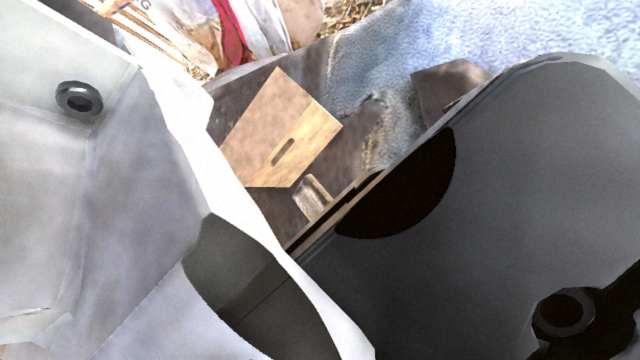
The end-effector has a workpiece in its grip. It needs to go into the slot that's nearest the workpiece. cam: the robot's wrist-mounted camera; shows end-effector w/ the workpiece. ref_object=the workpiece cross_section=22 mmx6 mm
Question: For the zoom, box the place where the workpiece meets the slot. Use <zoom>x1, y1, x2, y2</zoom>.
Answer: <zoom>240, 140, 340, 240</zoom>
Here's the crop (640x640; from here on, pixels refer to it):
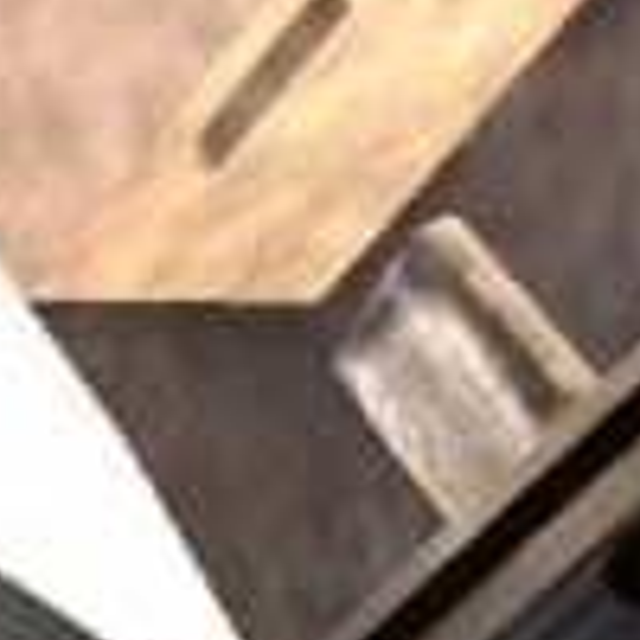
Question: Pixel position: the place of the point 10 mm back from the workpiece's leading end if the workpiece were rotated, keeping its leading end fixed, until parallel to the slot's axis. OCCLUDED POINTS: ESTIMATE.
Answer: (455,372)
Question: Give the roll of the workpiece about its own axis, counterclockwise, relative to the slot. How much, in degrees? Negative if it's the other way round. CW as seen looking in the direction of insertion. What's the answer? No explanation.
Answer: 23
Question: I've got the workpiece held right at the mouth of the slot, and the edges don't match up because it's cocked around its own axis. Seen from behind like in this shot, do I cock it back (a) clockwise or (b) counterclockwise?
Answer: a
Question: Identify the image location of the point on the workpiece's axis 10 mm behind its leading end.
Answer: (453,373)
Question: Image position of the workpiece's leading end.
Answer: (389,295)
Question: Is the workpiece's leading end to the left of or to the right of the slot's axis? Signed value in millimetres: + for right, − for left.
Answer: -4
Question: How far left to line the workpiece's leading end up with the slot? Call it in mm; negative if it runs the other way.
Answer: -4
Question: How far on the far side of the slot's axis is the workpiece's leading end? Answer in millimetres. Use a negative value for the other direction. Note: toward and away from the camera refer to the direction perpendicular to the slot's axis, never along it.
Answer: 8
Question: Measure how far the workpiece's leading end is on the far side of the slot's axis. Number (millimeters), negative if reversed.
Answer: 8
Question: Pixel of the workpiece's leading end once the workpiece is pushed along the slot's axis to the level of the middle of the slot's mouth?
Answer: (257,144)
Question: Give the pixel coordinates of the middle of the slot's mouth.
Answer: (264,83)
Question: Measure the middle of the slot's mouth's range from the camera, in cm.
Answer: 13.2 cm
